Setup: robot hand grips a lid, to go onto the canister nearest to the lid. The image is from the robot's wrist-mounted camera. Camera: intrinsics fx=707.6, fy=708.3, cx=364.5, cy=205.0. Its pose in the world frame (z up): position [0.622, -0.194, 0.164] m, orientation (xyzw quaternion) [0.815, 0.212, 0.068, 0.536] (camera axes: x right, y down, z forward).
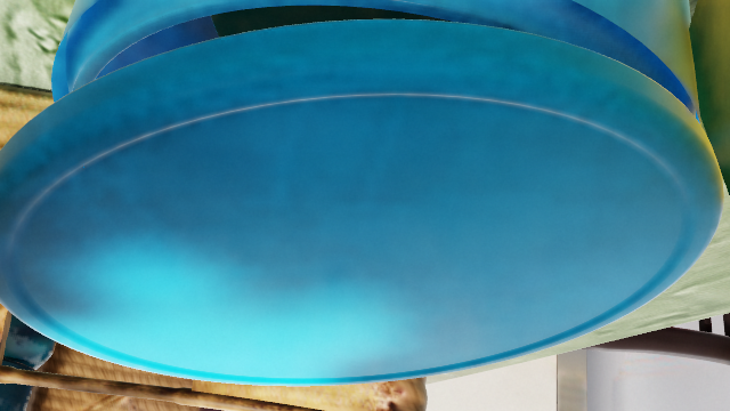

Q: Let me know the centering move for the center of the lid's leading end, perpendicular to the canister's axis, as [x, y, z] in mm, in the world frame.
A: [0.7, -0.3, 0.0]

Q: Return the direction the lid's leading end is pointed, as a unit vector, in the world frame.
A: [-0.13, -0.15, -0.98]

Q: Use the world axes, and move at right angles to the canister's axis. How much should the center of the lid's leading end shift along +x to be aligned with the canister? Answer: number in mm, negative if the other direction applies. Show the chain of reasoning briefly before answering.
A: Move right ≈ 0.6 mm, along [0.93, 0.37, 0.00]
Move to the far side ≈ 0.5 mm, along [0.37, -0.93, 0.00]
x: 0.6 × 0.93 + 0.5 × 0.37 = 0.7 mm
Answer: +0.7

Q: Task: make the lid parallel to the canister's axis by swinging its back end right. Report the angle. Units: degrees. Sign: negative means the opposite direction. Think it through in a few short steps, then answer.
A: Leading end at [354, 259]
10 mm back along its center line: [358, 323]
If it were straight, that would be at [345, 324]
The difference has a component of 12.6 px right
At about 6.98 px/mm, that's 12.6 / 6.98 = 1.8 mm
Its back end leans asin(1.8 / 10) = 10° that way, so its leading end points left
Answer: -10

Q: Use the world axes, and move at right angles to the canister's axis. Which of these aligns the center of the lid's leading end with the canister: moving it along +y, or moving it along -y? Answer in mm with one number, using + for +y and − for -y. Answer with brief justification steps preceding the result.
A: Move right ≈ 0.6 mm, along [0.93, 0.37, 0.00]
Move to the far side ≈ 0.5 mm, along [0.37, -0.93, 0.00]
y: 0.6 × 0.37 + 0.5 × -0.93 = -0.2 mm
Answer: -0.2

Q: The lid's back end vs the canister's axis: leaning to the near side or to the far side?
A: near side

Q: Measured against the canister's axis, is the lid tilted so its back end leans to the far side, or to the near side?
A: near side

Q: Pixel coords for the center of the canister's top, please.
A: [366, 192]

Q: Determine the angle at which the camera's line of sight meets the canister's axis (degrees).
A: 64°

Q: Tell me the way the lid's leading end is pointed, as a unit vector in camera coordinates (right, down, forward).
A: [-0.07, -0.87, 0.49]

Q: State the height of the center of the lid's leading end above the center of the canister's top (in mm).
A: 11.6 mm

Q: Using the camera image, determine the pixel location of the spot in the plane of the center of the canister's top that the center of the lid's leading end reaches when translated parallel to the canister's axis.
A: [363, 190]
